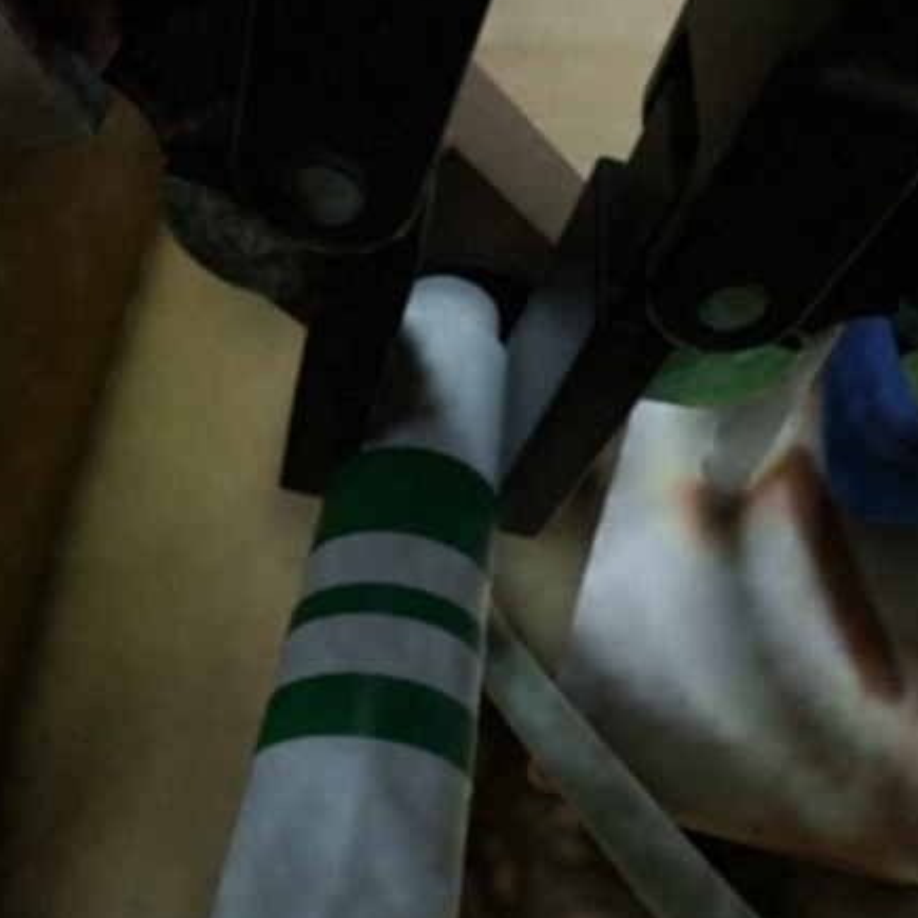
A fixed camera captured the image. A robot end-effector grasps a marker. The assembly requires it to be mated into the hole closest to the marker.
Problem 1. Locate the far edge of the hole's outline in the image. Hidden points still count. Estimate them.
[459, 378]
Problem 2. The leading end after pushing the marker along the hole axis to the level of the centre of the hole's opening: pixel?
[448, 308]
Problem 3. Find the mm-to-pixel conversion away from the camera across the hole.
5.9
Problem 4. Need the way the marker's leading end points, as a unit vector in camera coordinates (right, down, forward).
[0.03, -0.72, 0.70]
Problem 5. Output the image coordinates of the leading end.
[446, 318]
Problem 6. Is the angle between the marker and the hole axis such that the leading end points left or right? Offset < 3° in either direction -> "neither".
neither
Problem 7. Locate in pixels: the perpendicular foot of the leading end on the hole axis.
[465, 335]
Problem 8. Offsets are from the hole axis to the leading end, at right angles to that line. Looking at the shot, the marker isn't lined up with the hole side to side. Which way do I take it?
Right
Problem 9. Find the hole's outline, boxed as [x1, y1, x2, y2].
[391, 265, 541, 379]
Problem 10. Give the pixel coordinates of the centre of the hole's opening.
[466, 325]
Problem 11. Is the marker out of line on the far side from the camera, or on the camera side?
On the camera side, 2.4 mm.
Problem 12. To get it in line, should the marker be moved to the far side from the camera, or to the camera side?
To the far side from the camera, 2.4 mm.
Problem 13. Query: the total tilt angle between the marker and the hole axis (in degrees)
1
